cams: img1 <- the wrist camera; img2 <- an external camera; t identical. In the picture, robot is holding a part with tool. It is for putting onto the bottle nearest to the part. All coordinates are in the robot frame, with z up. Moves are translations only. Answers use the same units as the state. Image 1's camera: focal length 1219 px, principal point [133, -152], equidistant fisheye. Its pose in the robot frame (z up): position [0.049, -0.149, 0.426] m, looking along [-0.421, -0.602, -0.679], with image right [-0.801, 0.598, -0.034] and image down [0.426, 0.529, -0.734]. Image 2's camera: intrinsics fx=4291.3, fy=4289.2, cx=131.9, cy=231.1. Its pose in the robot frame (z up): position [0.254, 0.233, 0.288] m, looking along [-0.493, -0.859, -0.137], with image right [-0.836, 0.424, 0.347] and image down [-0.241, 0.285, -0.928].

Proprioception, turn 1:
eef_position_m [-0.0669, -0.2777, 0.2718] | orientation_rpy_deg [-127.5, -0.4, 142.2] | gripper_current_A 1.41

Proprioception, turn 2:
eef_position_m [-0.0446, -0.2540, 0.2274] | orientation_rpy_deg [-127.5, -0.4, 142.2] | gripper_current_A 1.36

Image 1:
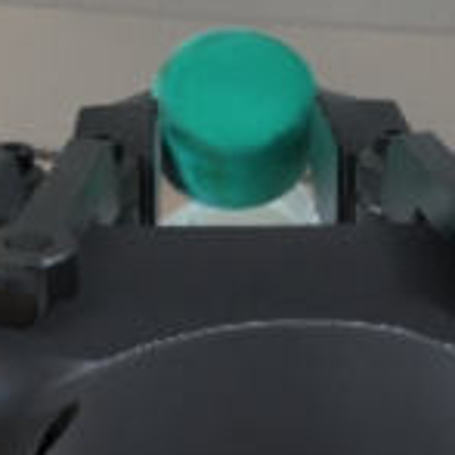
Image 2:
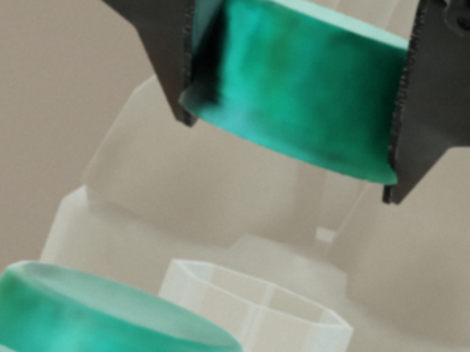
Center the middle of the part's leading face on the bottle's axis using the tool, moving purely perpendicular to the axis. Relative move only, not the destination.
[-0.0013, 0.0054, 0.0000]
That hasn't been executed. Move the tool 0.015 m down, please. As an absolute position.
[-0.0446, -0.2540, 0.2124]
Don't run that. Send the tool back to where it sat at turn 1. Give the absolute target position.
[-0.0669, -0.2777, 0.2718]
